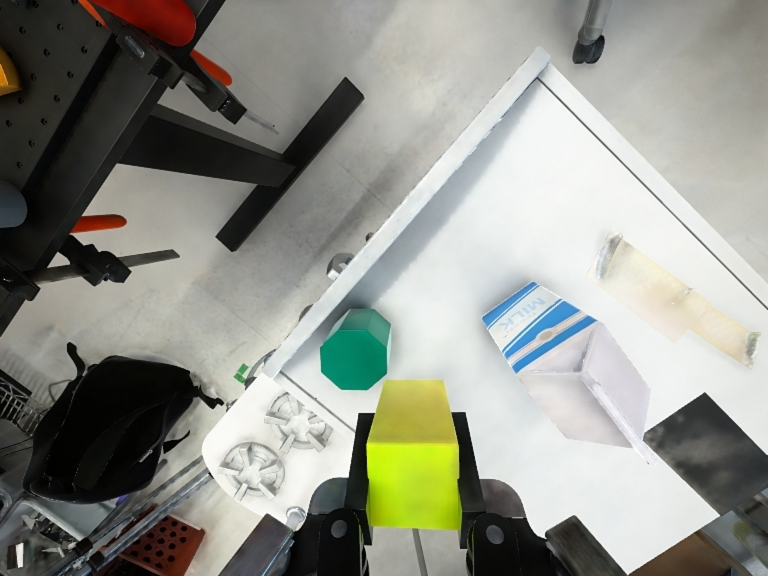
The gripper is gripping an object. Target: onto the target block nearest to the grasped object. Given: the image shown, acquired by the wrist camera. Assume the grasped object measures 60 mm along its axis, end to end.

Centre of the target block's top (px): (353, 361)
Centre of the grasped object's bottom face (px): (414, 407)
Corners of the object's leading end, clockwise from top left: (384, 378), (444, 378), (445, 435), (386, 434)
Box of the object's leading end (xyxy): [384, 378, 445, 435]
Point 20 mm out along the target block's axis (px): (346, 379)
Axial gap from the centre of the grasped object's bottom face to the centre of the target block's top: 19 mm
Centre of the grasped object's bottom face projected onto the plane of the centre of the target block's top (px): (414, 387)
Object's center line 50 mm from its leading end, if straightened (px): (415, 488)
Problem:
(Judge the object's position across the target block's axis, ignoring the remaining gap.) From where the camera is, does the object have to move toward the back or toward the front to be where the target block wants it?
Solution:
front
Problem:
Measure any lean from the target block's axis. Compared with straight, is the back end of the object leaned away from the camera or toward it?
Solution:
Toward the camera
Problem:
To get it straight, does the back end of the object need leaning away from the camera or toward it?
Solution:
Away from the camera
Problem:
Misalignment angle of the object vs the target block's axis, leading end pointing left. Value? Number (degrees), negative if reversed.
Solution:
-2
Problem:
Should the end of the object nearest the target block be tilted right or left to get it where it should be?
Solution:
left
